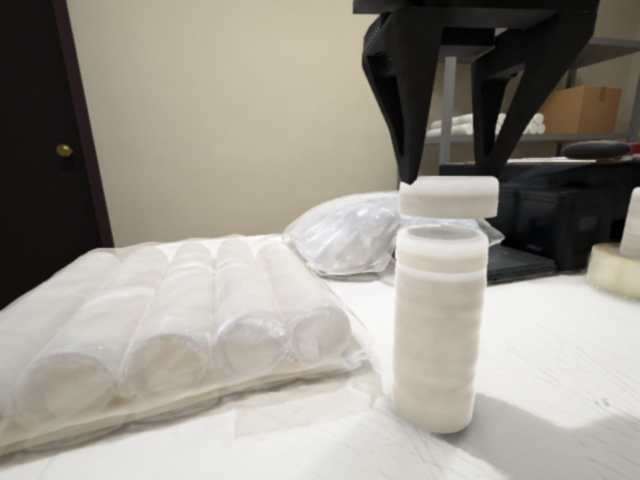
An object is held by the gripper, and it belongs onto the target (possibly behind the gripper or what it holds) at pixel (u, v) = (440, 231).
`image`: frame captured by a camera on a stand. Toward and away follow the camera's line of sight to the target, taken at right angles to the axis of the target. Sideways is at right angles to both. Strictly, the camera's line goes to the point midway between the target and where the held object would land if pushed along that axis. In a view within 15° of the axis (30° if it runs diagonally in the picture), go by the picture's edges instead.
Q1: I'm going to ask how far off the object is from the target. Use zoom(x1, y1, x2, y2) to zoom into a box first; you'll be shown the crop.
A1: zoom(370, 130, 530, 290)
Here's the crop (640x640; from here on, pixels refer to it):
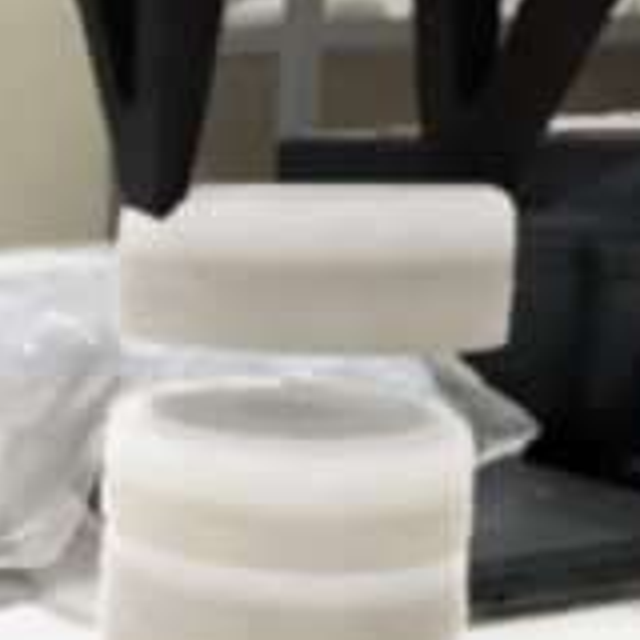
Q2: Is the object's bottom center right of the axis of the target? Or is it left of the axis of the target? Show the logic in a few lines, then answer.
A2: Bottom at [299, 331], target at [283, 406]
Gap along the axis ≈ 12.3 mm
Pushed straight on, it lands at [293, 412]
Its miss has a component of 10.8 px right
Scale that way ≈ 7.09 px/mm
Offset = 10.8 / 7.09 = 1.5 mm
Answer: right
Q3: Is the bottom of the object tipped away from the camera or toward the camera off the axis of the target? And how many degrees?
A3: toward, 3°
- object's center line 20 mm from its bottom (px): [309, 192]
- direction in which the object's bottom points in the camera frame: [0.01, 0.98, 0.20]
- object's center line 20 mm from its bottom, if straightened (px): [308, 192]
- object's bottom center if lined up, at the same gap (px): [288, 326]
